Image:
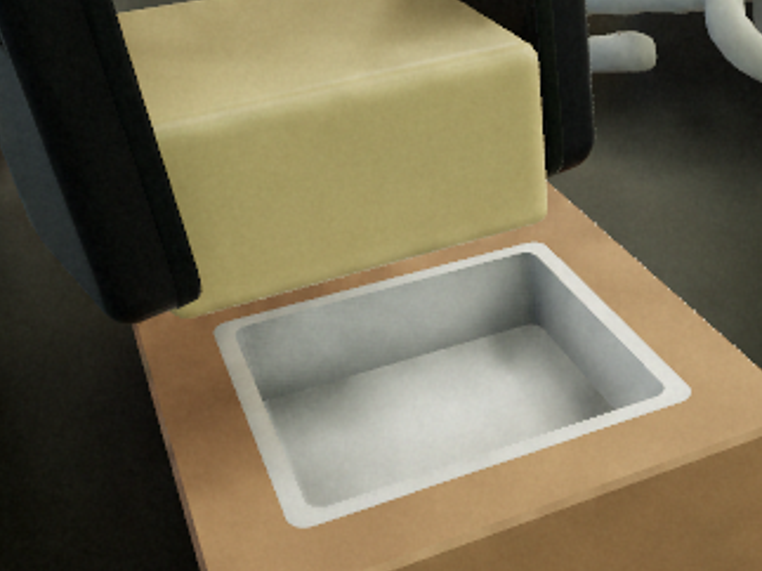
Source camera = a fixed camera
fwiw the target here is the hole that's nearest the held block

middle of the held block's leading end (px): [323, 204]
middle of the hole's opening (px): [439, 358]
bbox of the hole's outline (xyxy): [231, 249, 670, 512]
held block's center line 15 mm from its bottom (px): [292, 41]
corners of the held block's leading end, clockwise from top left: [114, 184], [428, 115], [554, 225], [174, 330]
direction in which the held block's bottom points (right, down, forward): [0.03, 0.83, 0.55]
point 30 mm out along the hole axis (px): [397, 53]
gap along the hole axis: 15 mm
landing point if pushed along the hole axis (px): [350, 344]
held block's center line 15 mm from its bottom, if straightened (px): [292, 41]
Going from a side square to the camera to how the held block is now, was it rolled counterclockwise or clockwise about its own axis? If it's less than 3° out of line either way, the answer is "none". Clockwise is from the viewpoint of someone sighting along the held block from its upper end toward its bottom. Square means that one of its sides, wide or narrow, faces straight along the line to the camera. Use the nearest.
counterclockwise
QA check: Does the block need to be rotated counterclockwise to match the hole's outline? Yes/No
No
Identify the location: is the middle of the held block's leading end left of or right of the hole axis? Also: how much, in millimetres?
left, 8 mm
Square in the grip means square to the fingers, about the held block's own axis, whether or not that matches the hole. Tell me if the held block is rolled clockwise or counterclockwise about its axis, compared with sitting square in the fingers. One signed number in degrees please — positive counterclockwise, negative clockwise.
-9
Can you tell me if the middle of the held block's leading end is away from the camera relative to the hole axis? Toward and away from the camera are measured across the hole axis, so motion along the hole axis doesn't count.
yes
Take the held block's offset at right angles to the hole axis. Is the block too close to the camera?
No.
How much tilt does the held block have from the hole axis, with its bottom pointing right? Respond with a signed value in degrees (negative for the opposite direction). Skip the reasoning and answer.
0
